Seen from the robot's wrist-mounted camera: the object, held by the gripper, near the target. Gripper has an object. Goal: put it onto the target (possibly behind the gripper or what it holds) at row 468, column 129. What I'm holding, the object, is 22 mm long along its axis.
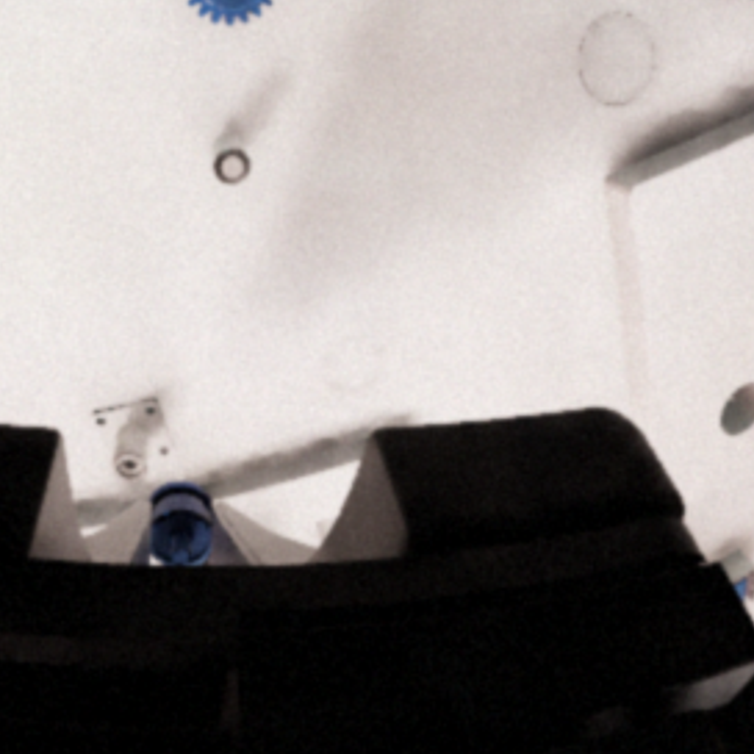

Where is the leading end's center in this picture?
(180, 510)

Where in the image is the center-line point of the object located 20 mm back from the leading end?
(181, 552)

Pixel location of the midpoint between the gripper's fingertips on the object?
(177, 517)

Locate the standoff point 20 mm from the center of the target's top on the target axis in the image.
(125, 517)

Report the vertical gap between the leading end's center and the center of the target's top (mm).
23.0 mm

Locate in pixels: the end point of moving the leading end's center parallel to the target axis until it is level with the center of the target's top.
(179, 454)

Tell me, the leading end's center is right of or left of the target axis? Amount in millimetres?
Right, 11.2 mm

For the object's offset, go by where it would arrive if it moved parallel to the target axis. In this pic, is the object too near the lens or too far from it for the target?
Too near

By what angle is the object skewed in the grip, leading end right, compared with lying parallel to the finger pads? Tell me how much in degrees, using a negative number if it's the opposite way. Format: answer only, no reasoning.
0

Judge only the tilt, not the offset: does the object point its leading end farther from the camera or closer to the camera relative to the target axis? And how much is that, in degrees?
Farther, 12 deg

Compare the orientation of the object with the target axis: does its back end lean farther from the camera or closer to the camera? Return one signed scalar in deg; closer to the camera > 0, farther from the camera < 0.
12
